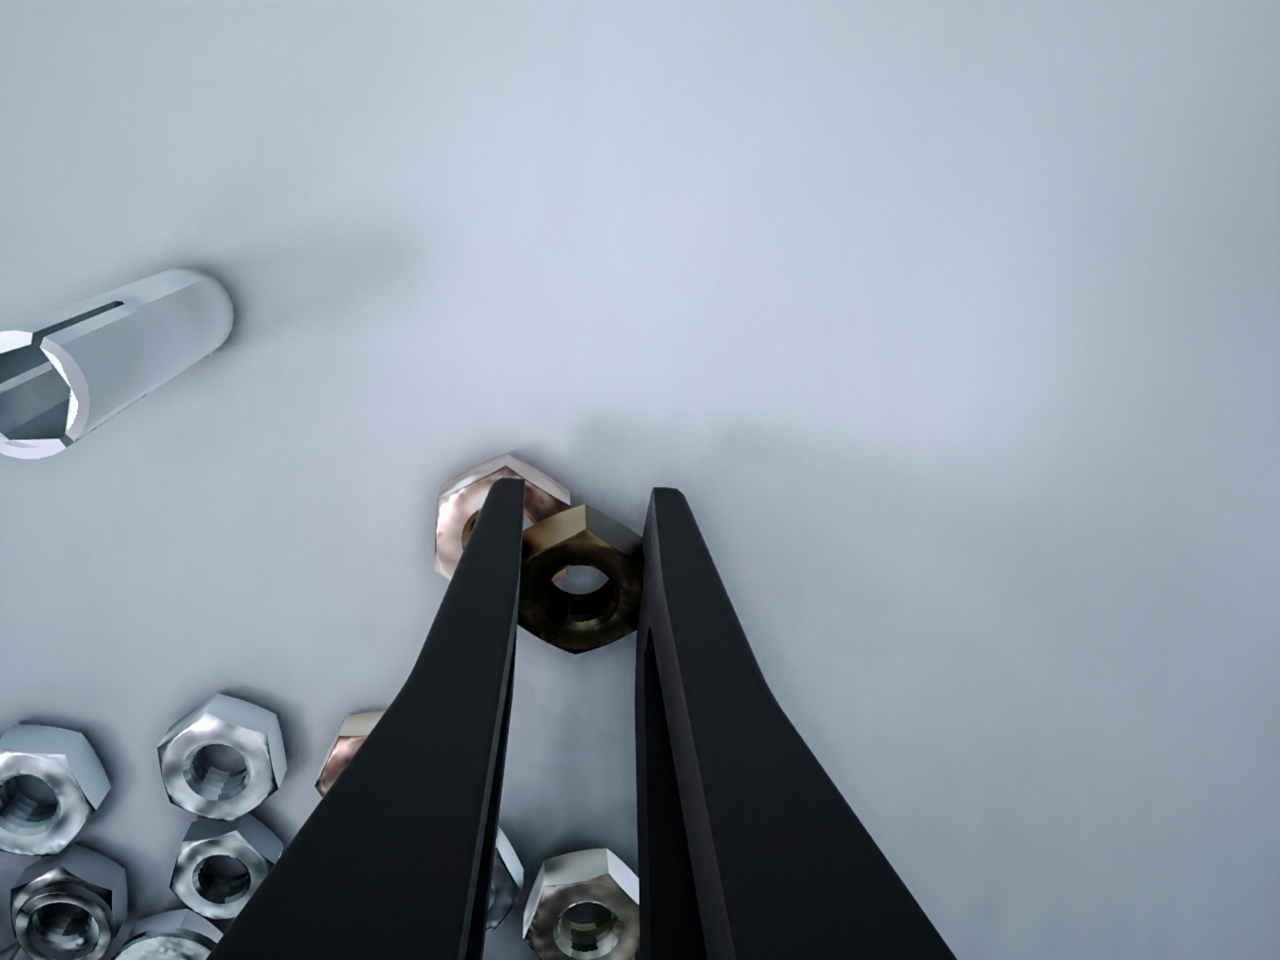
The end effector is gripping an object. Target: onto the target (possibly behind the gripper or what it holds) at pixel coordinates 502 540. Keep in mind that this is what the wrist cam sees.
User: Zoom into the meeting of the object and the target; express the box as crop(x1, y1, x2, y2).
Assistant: crop(250, 300, 800, 850)
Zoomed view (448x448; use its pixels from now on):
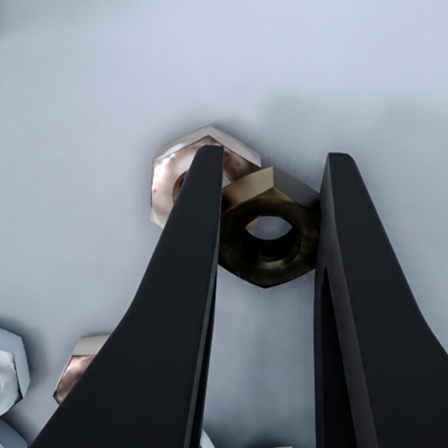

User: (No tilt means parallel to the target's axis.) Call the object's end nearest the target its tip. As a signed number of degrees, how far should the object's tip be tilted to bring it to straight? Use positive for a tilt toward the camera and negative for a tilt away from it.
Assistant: -12°

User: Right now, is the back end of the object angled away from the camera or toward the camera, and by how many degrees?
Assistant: Away from the camera, 12 degrees

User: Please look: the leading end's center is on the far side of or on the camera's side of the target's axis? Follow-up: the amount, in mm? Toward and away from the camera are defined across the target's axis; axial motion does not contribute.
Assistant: Far side, 2 mm

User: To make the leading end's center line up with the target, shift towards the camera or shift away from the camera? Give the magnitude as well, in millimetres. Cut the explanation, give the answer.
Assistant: Towards, 2 mm
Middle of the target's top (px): (205, 196)
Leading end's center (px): (268, 214)
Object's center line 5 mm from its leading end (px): (268, 233)
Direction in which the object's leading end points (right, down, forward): [-0.05, -0.46, 0.88]
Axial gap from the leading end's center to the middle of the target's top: 3 mm
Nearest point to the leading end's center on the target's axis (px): (205, 201)
